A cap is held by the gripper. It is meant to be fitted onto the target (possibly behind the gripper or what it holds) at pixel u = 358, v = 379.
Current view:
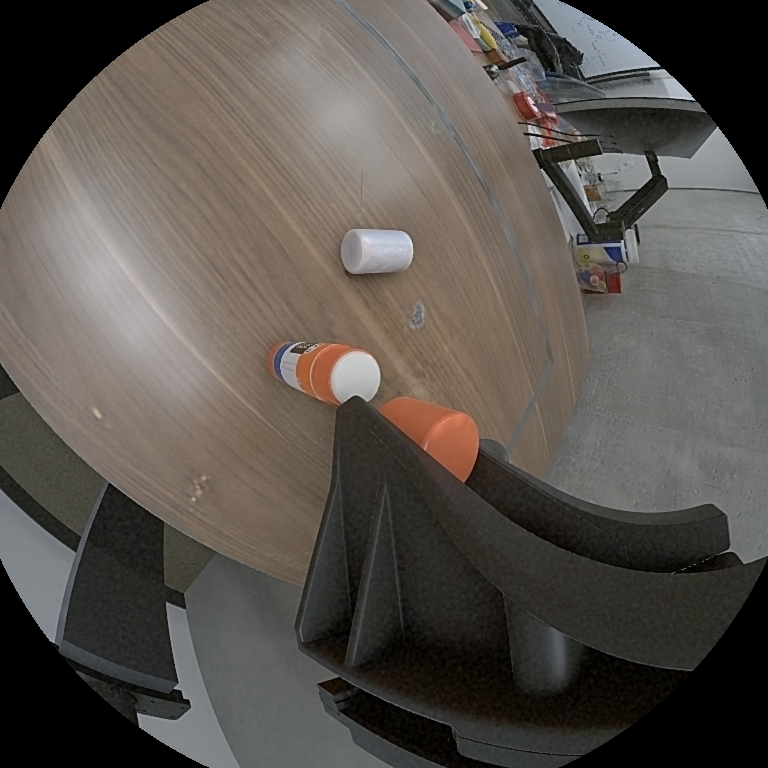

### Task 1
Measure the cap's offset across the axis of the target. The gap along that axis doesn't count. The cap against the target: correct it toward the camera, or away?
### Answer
toward the camera
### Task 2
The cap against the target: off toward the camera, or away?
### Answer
away
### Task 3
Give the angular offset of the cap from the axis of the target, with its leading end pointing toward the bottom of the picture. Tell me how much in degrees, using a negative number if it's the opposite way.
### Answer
0
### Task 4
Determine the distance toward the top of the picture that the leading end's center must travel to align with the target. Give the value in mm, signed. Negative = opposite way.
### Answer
15
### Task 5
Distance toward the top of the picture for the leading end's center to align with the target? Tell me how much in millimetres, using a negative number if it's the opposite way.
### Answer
15
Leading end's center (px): [398, 436]
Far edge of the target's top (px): [380, 388]
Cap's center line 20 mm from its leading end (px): [442, 454]
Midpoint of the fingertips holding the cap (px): [379, 407]
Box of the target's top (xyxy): [333, 351, 381, 407]
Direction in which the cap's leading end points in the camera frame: [-0.59, -0.15, 0.79]
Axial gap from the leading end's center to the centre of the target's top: 26 mm
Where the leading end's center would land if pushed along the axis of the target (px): [358, 417]
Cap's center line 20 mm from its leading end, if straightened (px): [442, 454]
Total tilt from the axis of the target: 0°
